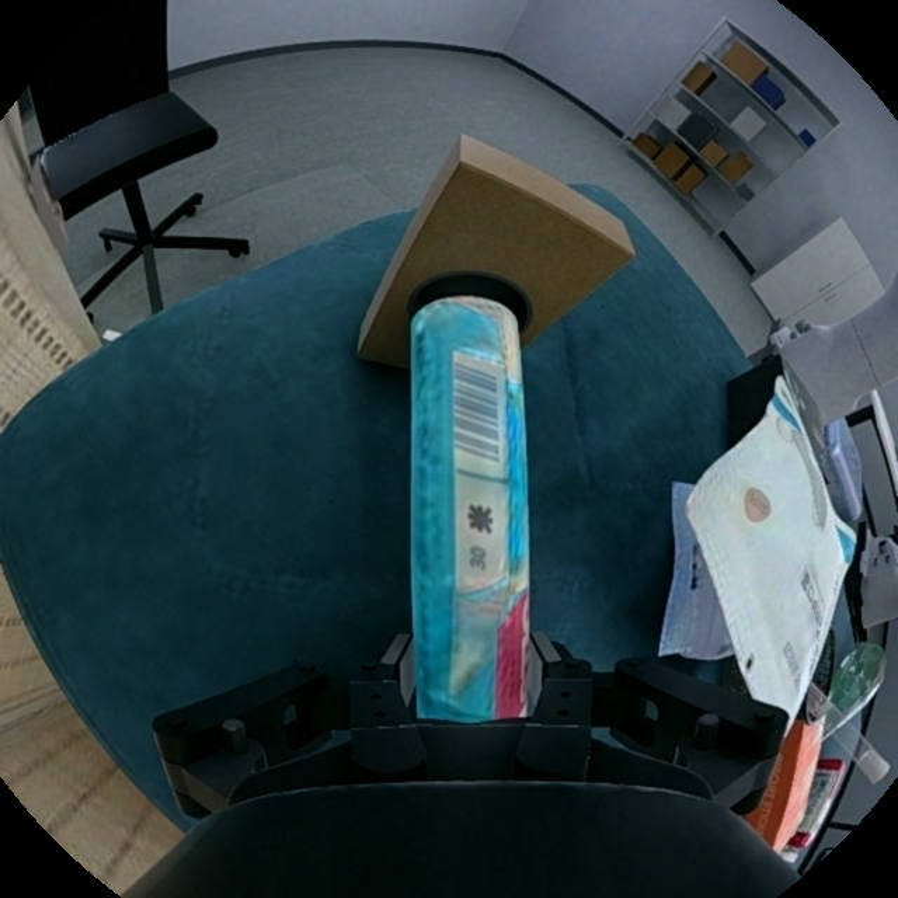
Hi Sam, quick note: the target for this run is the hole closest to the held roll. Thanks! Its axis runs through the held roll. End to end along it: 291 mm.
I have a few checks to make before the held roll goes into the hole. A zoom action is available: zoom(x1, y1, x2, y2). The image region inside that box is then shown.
zoom(230, 140, 790, 700)
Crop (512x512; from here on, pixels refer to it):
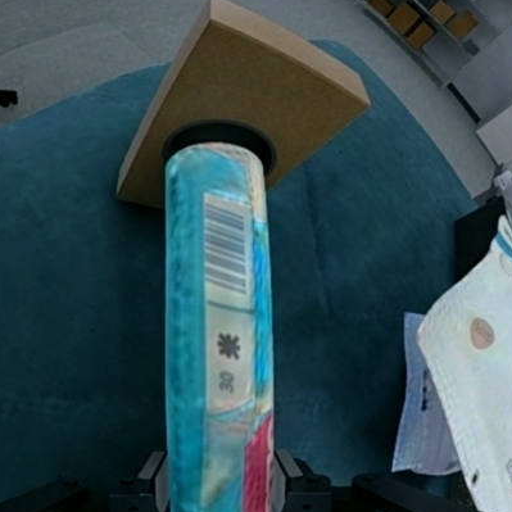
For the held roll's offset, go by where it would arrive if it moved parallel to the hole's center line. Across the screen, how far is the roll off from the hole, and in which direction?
2.3 mm to the left
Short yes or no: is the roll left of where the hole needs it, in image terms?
Yes
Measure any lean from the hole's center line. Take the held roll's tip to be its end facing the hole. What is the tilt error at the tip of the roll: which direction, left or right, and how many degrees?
Left, 2.1°
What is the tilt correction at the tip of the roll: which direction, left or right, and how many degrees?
Right, 2.1°
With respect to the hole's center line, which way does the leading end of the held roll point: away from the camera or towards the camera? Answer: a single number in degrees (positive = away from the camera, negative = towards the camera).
-7.9
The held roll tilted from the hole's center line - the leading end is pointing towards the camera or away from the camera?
Towards
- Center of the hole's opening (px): (219, 159)
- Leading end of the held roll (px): (214, 166)
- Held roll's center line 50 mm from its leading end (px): (217, 268)
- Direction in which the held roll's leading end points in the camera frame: [-0.01, -0.98, 0.19]
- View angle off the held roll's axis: 60.0 deg
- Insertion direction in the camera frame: [0.03, -0.95, 0.32]
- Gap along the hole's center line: 4.8 mm
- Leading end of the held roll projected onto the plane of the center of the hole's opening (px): (214, 158)
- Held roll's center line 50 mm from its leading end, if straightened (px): (213, 263)
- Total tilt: 8.2 deg
